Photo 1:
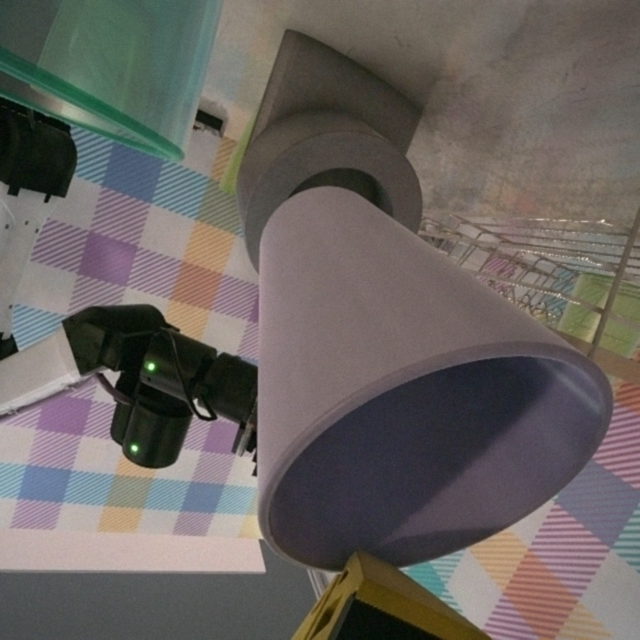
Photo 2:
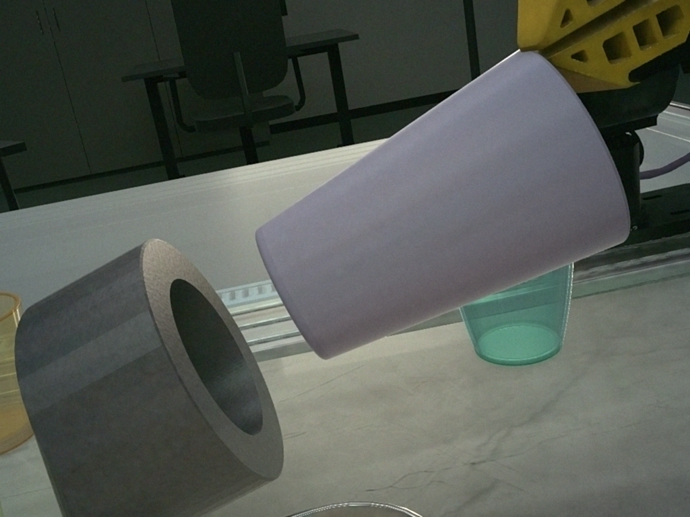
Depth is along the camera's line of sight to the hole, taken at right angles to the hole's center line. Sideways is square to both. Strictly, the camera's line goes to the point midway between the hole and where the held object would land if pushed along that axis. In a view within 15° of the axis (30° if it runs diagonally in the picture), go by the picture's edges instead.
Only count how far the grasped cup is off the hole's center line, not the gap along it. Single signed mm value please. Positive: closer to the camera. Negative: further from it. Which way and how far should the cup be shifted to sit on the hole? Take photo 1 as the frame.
-15
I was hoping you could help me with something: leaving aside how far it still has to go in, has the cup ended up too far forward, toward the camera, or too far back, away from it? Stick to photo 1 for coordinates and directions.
forward
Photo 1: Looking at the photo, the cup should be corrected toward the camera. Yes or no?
No
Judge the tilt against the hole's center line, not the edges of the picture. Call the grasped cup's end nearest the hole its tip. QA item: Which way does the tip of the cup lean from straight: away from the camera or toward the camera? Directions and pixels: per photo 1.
The tip leans 2° away from the camera.
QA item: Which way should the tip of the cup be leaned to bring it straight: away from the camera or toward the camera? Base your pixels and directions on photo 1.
The tip should be leaned 2° toward the camera.
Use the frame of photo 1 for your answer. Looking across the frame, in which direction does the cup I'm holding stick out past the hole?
To the left.
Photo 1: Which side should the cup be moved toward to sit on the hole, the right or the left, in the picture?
right
